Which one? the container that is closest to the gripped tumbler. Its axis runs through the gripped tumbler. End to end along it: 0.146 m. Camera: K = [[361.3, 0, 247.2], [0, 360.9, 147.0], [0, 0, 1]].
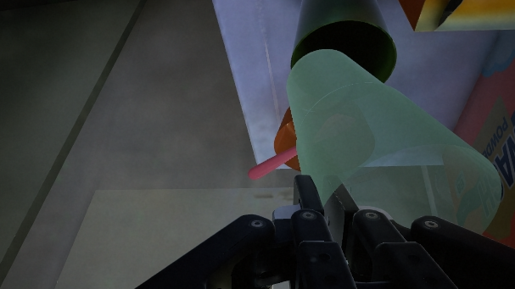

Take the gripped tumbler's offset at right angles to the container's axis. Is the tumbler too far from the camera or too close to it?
Too far from the camera, by 4.9 mm.

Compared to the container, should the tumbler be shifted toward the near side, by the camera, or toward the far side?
Toward the near side, 4.9 mm.

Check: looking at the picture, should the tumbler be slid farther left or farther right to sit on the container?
Farther right

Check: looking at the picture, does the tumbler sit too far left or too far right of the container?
Too far left

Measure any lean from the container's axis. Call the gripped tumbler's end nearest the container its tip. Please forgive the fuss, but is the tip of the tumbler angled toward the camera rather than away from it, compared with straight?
No

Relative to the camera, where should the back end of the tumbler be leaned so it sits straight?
Away from the camera

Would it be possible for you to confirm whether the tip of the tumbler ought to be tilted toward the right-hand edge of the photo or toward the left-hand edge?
It ought to be tilted toward the right-hand edge.

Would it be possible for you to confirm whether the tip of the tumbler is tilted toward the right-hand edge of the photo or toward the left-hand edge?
It is tilted toward the left-hand edge.
